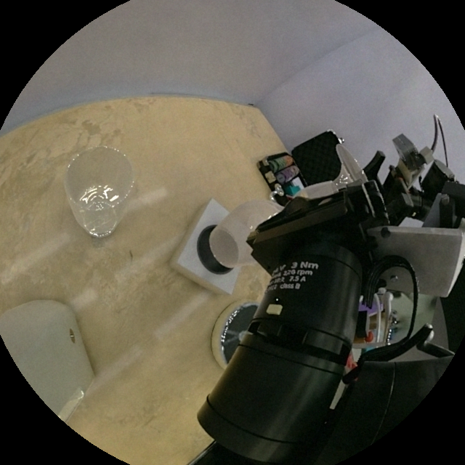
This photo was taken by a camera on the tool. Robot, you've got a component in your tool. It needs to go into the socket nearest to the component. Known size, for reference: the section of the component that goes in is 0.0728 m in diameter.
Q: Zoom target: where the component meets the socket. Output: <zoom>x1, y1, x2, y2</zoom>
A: <zoom>150, 70, 400, 320</zoom>
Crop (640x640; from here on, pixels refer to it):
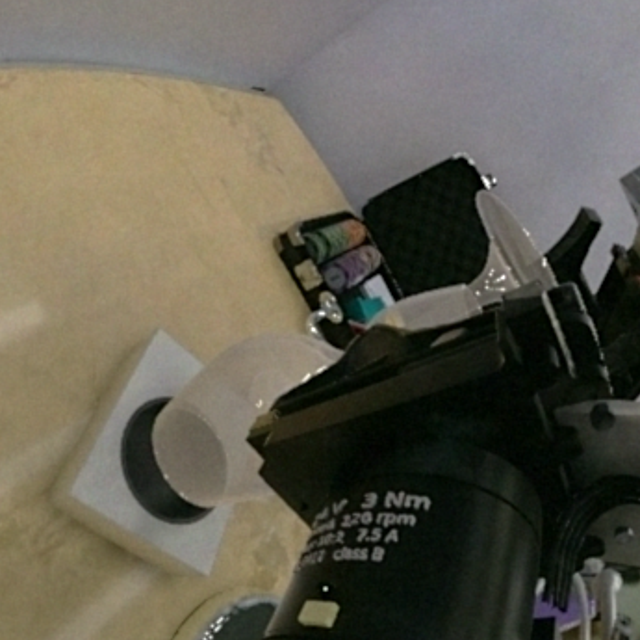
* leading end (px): (194, 455)
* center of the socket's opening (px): (177, 459)
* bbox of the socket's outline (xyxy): [125, 402, 223, 519]
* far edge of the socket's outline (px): (219, 446)
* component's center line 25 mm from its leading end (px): (226, 437)
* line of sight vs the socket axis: 37°
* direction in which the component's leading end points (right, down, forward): [-0.71, 0.43, 0.56]
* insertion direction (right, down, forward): [-0.64, 0.26, 0.73]
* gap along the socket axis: 21.8 mm
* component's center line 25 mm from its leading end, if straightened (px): (222, 446)
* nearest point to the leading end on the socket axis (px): (199, 452)
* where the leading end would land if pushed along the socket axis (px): (172, 462)
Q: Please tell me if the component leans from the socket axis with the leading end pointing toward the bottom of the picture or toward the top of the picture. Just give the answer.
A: down
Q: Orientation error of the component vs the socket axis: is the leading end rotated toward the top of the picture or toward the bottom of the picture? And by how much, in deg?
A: down, 9°
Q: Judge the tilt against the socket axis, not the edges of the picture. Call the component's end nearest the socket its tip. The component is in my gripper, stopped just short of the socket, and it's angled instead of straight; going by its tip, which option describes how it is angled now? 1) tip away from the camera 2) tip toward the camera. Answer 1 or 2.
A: 2
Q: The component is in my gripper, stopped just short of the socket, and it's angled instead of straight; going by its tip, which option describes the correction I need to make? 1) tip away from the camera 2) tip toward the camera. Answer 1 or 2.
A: 1
